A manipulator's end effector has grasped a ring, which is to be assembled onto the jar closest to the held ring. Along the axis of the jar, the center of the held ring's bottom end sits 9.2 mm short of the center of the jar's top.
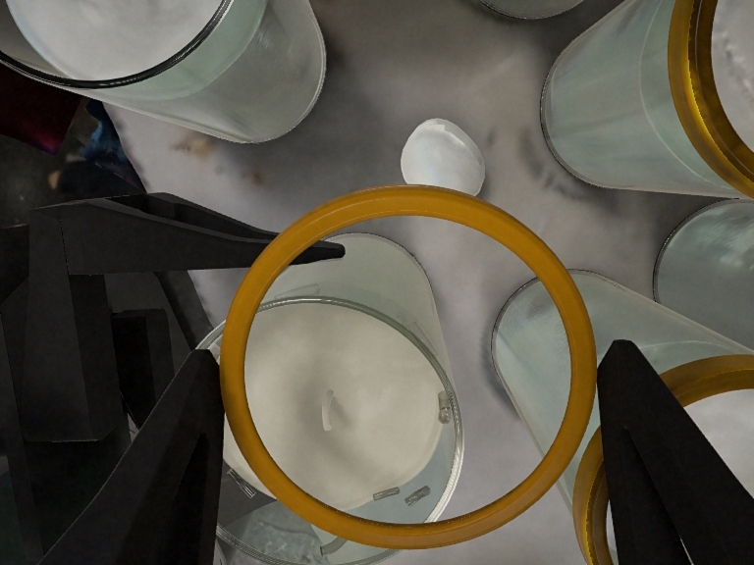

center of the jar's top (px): (314, 441)
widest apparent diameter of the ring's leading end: 361 px
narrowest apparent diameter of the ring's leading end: 345 px
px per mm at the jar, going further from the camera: 4.0
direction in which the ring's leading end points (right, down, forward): [0.03, -0.18, 0.98]
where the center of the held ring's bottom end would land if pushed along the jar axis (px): (405, 353)
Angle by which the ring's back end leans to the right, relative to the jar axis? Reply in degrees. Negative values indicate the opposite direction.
0
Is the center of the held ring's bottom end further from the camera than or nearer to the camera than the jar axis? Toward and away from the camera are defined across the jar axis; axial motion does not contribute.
nearer
